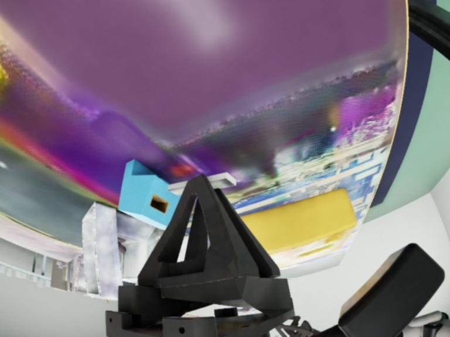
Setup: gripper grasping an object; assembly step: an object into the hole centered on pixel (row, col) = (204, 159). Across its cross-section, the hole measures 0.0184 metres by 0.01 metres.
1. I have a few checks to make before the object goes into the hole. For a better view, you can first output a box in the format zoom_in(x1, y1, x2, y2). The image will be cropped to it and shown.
zoom_in(120, 150, 220, 250)
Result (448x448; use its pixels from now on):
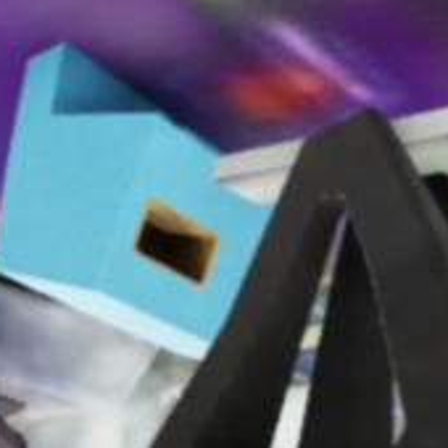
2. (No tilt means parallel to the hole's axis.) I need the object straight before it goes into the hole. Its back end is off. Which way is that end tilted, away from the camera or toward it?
Toward the camera.
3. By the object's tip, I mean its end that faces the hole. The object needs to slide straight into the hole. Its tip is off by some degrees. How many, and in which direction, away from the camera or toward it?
2 degrees, away from the camera.
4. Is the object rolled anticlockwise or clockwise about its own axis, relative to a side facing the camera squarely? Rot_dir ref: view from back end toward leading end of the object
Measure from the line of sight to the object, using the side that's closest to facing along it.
Clockwise
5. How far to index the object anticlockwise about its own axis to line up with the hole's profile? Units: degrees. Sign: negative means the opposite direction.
-3
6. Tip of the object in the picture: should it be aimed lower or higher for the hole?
higher
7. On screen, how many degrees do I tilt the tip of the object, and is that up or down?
9°, up
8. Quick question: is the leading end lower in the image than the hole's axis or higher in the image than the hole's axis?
Higher
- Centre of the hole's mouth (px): [177, 243]
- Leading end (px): [238, 181]
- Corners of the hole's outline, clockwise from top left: [152, 199], [216, 237], [200, 284], [134, 249]
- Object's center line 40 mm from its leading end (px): [418, 148]
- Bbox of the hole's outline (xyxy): [134, 199, 216, 284]
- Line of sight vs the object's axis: 45 degrees
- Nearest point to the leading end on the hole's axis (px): [227, 249]
